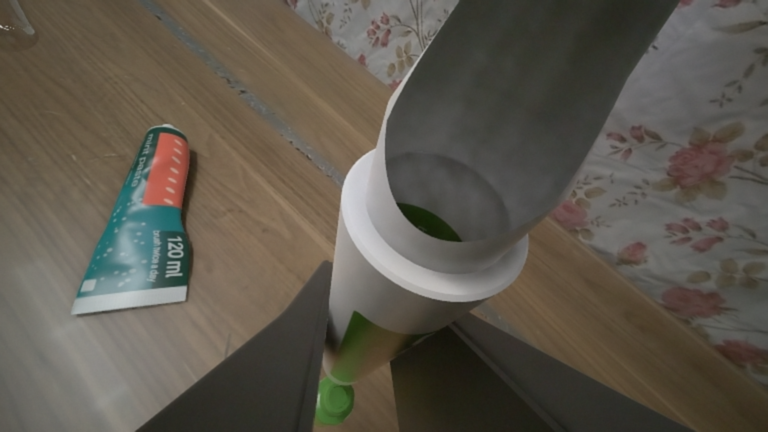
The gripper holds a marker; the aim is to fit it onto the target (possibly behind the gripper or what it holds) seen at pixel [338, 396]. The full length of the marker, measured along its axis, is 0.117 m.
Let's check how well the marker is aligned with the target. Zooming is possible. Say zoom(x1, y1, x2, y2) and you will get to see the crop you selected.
zoom(280, 290, 420, 430)
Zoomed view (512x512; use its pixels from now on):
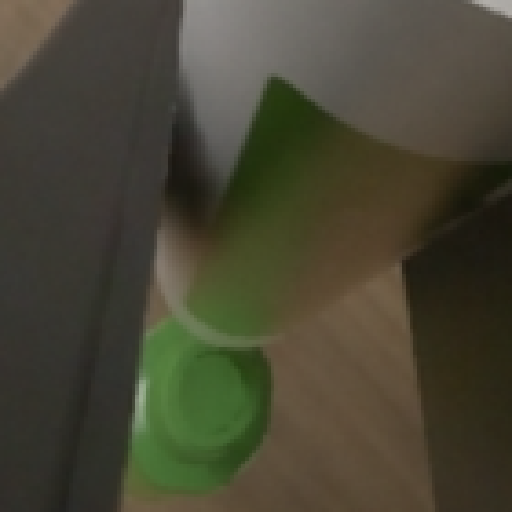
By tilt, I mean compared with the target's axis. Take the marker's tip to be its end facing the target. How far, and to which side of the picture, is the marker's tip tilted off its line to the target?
9° to the right
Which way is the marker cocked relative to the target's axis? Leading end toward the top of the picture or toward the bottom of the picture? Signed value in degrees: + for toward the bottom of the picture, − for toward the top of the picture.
-3
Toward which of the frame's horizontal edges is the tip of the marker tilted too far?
Toward the top edge
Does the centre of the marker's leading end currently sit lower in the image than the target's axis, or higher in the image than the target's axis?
higher
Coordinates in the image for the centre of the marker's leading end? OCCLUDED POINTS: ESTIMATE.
(243, 248)
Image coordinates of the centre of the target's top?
(213, 391)
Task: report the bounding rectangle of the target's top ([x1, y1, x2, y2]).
[161, 331, 263, 454]
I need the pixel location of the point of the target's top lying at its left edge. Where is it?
(160, 389)
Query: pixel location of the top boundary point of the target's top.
(218, 330)
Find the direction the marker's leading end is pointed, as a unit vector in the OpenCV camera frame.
[-0.20, 0.57, 0.80]
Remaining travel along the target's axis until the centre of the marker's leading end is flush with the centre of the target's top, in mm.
Unclear from nearly end-on: probably 8 to 21 mm. A look from the side would settle it.
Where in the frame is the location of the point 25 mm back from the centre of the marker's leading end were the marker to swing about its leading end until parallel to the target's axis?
(318, 186)
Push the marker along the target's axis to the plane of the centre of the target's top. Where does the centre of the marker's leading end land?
(216, 271)
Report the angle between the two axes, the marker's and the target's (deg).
9
